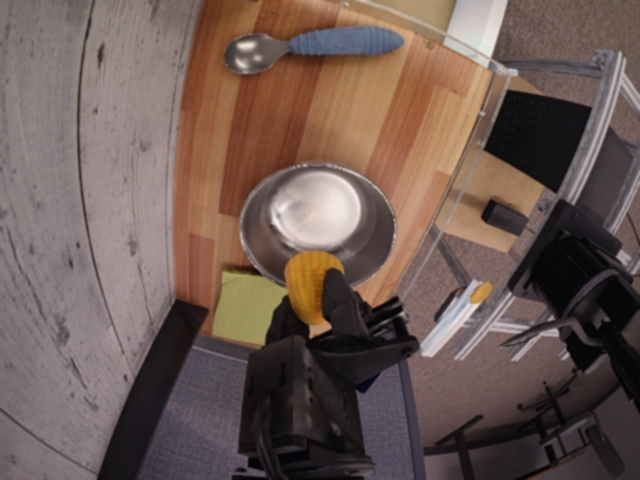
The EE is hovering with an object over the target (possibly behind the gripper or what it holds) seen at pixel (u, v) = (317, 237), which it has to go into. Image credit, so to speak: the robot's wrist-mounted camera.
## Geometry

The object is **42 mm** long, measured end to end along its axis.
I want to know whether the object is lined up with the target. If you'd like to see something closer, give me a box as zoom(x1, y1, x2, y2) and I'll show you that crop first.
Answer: zoom(210, 110, 520, 420)
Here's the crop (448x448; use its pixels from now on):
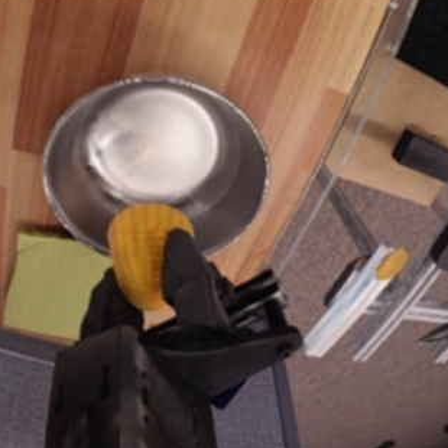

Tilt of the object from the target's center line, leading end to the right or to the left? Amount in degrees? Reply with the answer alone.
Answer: 1° left

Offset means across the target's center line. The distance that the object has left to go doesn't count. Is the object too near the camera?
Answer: No

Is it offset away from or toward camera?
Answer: Away

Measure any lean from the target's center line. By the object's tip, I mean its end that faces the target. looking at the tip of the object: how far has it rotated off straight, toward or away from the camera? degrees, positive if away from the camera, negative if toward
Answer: -3°
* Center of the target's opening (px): [155, 184]
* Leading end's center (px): [150, 237]
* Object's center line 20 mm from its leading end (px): [150, 267]
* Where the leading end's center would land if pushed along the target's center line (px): [151, 204]
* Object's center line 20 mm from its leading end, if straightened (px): [149, 266]
